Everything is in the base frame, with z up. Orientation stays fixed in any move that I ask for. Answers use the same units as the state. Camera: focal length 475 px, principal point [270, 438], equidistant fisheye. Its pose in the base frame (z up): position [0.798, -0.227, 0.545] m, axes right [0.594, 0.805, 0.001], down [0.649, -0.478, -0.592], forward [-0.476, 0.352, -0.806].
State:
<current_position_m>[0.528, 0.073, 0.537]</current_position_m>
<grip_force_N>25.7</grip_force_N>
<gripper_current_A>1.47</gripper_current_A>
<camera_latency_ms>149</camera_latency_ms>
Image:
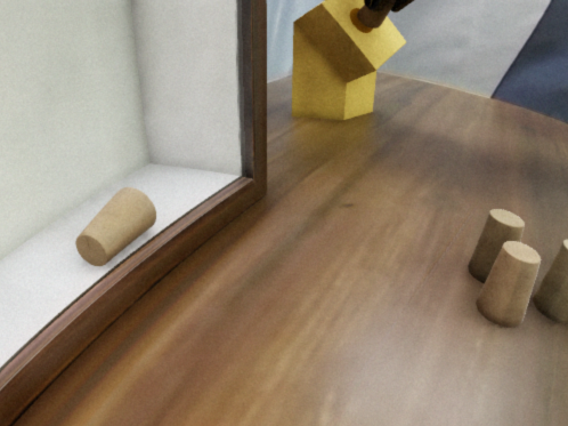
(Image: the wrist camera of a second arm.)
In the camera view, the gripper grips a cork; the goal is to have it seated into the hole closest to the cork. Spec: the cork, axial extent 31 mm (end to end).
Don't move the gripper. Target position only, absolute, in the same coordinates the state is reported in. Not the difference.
[0.528, 0.073, 0.537]
